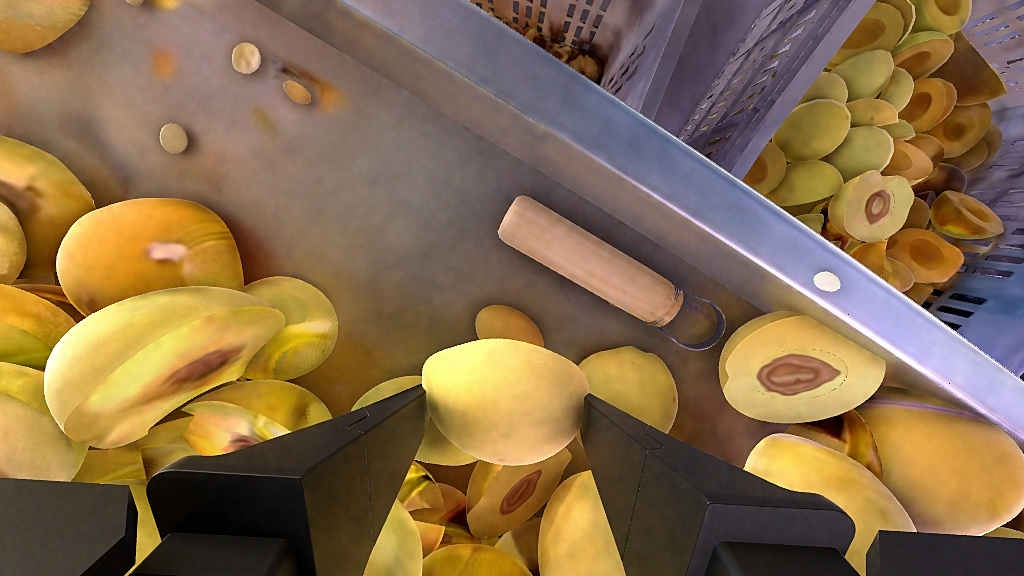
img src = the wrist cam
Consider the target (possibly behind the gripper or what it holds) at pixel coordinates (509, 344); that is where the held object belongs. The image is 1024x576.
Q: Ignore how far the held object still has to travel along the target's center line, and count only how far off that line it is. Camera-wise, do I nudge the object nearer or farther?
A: nearer

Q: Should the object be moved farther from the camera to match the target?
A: No

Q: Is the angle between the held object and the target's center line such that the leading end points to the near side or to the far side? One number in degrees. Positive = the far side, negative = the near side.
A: -33.1

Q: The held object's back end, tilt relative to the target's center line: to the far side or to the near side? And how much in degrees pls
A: 33.1 degrees to the far side
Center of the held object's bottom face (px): [507, 384]
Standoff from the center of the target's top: 34 mm
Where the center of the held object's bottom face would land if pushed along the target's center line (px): [507, 350]
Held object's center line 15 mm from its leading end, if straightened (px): [507, 405]
